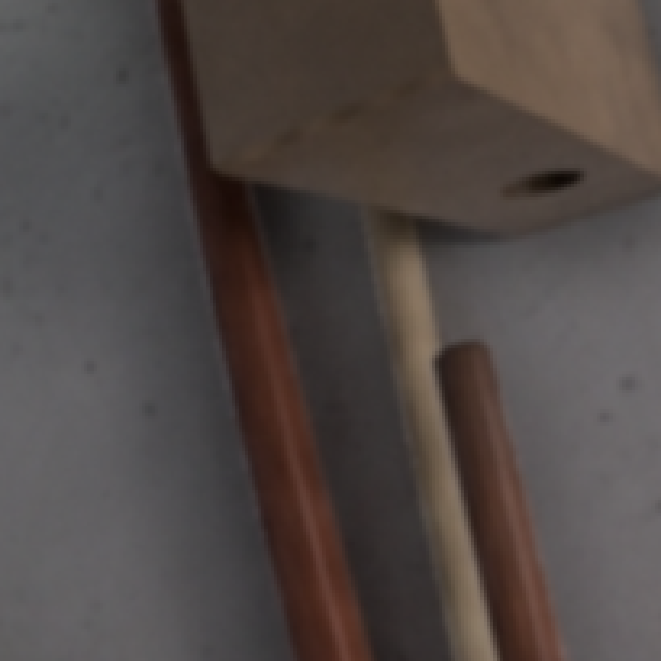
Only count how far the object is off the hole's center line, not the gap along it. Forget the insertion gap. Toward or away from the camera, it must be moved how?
Away from the camera
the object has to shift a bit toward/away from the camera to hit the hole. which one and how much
away, 5 mm
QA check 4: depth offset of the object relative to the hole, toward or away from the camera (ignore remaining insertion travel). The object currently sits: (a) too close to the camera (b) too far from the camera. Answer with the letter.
a
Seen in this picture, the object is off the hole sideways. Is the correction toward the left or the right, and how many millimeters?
Toward the right, 9 mm
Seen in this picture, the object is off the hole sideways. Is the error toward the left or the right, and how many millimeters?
Toward the left, 9 mm
